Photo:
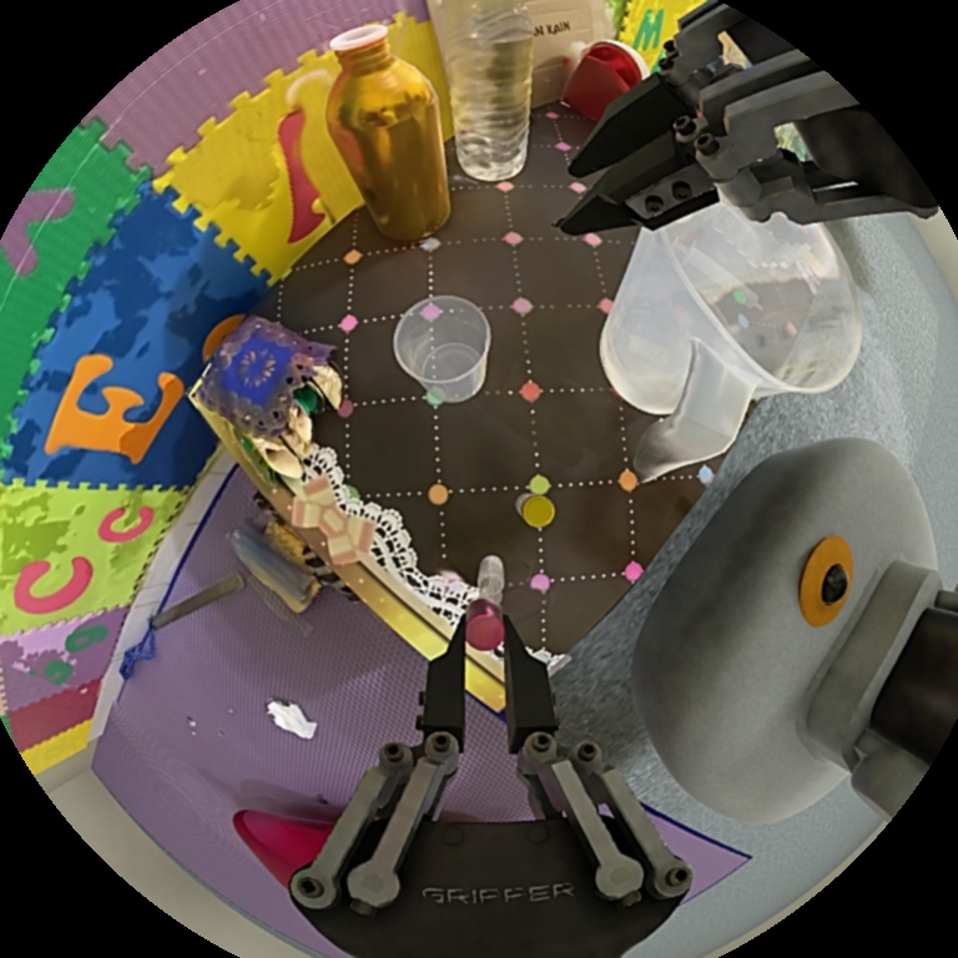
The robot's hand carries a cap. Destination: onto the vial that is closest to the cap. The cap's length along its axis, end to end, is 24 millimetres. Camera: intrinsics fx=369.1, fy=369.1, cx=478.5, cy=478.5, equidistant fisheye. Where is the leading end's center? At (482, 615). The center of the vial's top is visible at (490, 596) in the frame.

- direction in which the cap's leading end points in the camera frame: [-0.03, 0.03, 1.00]
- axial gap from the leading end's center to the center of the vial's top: 30 mm
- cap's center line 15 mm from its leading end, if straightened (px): (481, 626)
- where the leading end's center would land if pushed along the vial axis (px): (484, 597)
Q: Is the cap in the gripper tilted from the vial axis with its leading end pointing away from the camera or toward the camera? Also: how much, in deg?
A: away, 1 degree
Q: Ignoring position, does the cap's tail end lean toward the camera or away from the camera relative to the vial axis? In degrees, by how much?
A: toward, 1 degree
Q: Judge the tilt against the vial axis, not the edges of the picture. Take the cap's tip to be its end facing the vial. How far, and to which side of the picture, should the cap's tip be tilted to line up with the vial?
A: 4° to the right
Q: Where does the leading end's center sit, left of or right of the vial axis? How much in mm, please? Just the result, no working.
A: left, 3 mm
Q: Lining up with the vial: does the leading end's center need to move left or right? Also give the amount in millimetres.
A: right, 3 mm
